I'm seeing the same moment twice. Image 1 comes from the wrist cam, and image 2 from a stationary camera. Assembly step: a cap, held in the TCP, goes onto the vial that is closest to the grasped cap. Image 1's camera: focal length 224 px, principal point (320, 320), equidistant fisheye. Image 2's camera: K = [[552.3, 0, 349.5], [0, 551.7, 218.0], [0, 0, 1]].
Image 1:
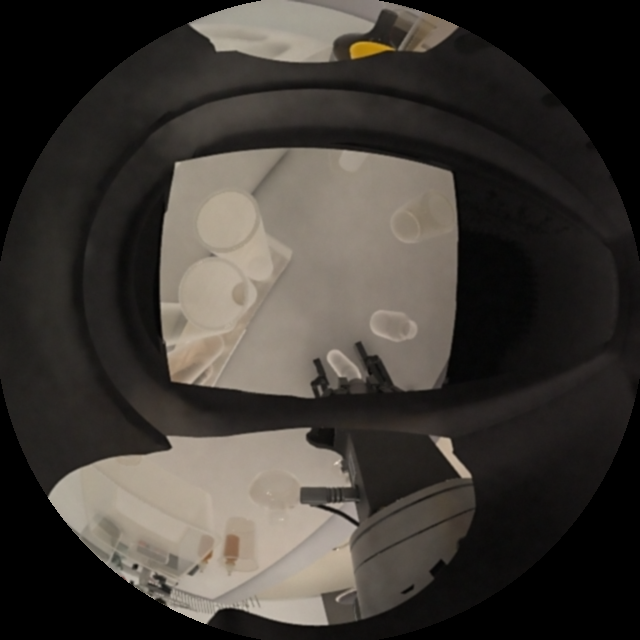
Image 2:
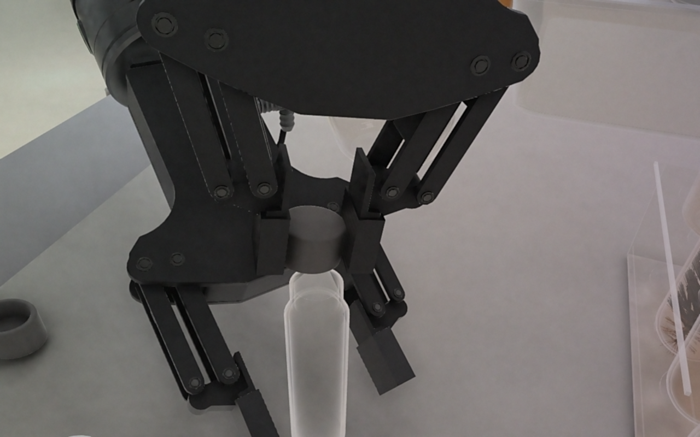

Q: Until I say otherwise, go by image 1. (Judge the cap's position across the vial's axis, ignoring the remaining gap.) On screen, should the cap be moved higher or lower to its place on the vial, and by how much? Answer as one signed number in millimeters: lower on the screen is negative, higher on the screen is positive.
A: +8.2 mm

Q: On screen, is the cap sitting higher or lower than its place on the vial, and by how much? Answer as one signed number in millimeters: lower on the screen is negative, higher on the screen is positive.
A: -8.2 mm

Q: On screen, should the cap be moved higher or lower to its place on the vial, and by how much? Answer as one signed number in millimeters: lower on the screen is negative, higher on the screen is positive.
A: +8.2 mm

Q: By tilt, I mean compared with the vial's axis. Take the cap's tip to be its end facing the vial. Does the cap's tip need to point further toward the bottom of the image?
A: Yes

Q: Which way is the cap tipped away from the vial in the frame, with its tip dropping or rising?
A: rising

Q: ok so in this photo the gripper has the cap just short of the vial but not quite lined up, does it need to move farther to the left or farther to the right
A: farther to the left

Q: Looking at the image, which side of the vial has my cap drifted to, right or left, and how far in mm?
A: Right, 1.1 mm

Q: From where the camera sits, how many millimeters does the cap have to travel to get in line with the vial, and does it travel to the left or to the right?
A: 1.1 mm, to the left

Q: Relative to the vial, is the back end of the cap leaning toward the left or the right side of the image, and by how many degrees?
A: Toward the left side, 8 degrees

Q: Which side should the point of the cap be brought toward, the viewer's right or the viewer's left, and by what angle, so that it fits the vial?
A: The viewer's left, 8°
